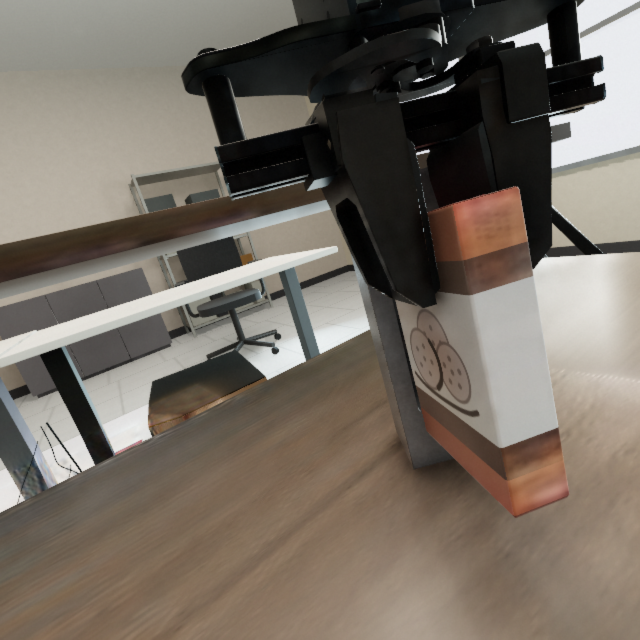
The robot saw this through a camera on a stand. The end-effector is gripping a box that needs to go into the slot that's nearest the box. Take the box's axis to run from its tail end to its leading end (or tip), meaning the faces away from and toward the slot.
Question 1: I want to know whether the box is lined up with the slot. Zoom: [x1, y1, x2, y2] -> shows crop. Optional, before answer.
[290, 120, 620, 450]
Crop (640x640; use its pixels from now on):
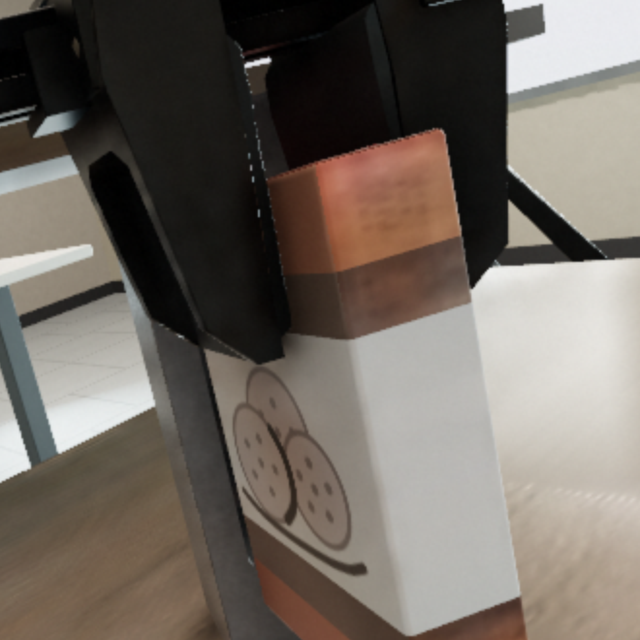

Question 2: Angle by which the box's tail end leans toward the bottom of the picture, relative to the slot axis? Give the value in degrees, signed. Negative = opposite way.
-6.4

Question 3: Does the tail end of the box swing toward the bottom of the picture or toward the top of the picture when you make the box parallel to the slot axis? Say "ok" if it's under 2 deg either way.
Down

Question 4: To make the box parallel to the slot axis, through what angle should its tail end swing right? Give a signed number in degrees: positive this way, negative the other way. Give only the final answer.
-6.9

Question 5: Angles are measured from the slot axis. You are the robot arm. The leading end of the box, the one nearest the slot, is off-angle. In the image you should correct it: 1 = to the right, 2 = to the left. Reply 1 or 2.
1

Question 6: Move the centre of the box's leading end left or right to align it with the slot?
Right

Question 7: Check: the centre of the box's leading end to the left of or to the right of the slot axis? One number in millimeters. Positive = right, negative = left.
-3.2

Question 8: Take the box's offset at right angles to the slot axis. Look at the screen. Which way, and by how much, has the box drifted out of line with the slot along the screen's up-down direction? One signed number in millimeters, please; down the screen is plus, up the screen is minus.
-0.9 mm

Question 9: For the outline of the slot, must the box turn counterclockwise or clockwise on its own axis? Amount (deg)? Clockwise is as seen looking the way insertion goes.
Counterclockwise, 0.8 deg
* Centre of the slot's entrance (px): [252, 392]
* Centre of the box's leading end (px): [259, 408]
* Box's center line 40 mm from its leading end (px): [403, 463]
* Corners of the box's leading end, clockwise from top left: [169, 211], [254, 188], [339, 582], [264, 609]
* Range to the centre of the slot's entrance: 14.4 cm
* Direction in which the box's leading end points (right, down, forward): [-0.16, -0.14, 0.98]
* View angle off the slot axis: 23.3 deg
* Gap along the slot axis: 14.4 mm
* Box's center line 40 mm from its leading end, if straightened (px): [363, 498]
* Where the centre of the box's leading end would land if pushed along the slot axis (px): [236, 388]
